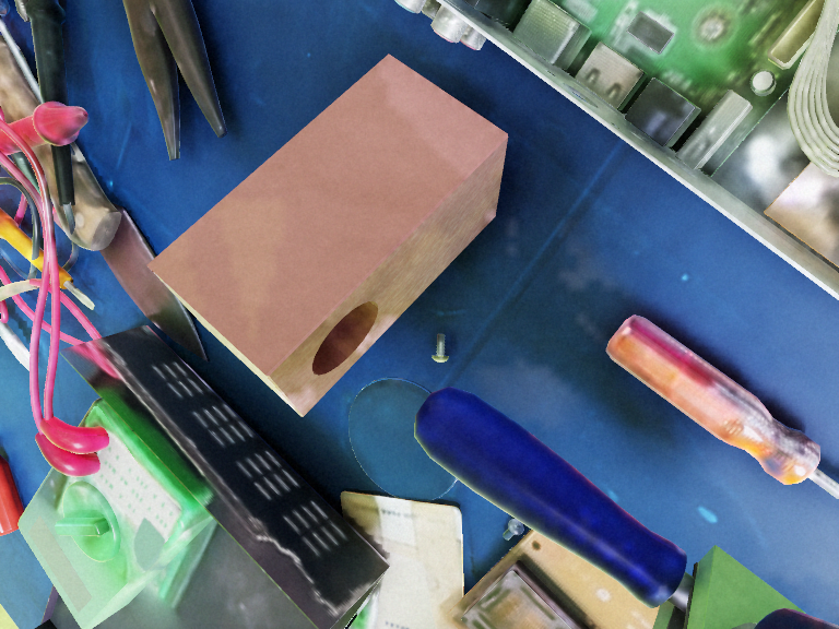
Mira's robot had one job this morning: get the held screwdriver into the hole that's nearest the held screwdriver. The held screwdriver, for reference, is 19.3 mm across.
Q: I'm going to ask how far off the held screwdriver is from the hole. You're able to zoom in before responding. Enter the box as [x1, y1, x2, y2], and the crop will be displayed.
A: [230, 169, 690, 629]
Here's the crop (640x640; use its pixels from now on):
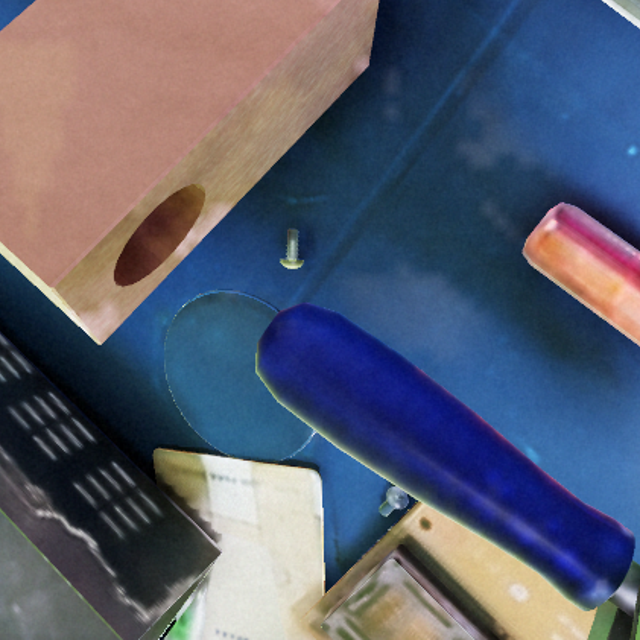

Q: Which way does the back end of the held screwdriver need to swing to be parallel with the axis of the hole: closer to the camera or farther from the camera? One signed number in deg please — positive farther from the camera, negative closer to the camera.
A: -8

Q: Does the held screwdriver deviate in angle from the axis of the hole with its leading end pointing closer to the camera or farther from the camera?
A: Closer

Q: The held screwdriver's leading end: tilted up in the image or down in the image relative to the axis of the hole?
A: Down

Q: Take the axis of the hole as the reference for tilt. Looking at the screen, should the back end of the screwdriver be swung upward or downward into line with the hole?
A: downward
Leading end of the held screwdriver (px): [268, 327]
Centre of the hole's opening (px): [161, 235]
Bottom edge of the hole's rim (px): [117, 285]
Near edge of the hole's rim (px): [143, 220]
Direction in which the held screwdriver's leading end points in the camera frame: [-0.81, -0.57, 0.13]
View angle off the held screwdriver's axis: 87°
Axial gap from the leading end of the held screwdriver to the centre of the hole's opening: 26.4 mm
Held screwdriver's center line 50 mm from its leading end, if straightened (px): [501, 527]
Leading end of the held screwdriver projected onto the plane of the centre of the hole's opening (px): [161, 235]
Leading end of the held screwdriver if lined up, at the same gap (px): [268, 327]
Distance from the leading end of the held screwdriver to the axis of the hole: 0.1 mm
